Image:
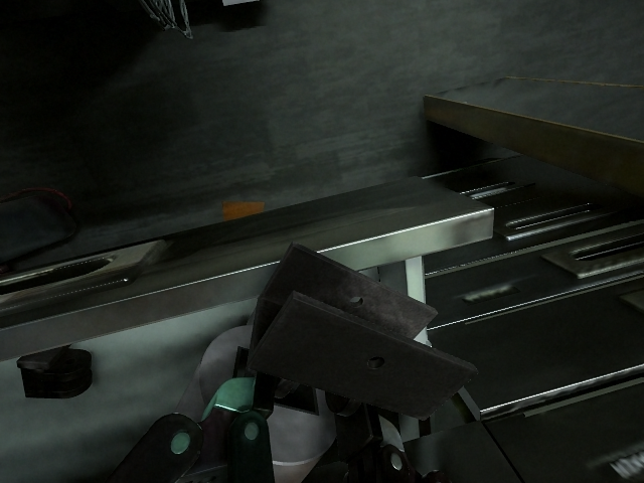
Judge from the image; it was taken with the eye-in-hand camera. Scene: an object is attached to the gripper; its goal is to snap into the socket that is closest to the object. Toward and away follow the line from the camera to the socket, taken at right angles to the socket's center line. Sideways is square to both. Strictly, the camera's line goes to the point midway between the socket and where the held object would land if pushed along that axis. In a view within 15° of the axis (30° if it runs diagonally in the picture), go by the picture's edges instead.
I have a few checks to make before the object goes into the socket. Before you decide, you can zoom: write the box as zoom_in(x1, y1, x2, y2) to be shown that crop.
zoom_in(150, 203, 430, 483)
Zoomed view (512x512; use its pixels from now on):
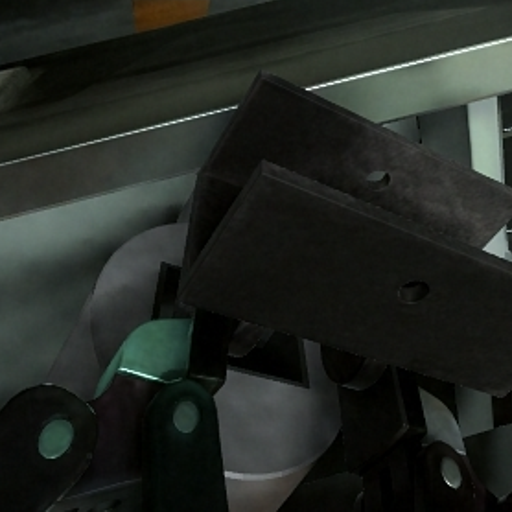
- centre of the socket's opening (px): (232, 322)
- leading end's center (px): (276, 343)
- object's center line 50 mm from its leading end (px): (393, 196)
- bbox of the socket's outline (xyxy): [154, 266, 303, 383]
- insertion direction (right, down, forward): [-0.49, 0.82, 0.28]
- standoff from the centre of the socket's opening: 19.1 mm
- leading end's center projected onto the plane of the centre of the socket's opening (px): (240, 394)
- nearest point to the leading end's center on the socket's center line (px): (263, 275)
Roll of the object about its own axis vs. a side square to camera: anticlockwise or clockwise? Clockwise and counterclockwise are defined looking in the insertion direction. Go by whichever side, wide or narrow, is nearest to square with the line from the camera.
anticlockwise
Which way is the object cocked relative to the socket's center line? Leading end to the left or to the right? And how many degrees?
left, 2 deg
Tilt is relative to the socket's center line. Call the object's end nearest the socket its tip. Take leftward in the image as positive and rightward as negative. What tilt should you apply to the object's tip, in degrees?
-2°
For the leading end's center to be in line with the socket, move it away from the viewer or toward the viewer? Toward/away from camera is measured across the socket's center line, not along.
away
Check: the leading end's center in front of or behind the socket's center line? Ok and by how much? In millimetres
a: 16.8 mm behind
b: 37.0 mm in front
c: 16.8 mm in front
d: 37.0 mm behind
c
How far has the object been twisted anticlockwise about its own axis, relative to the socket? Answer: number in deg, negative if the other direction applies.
-1
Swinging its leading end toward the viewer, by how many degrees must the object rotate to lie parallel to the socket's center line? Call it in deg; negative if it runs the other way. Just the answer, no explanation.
3
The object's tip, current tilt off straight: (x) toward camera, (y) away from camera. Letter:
y
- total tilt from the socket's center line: 4 deg
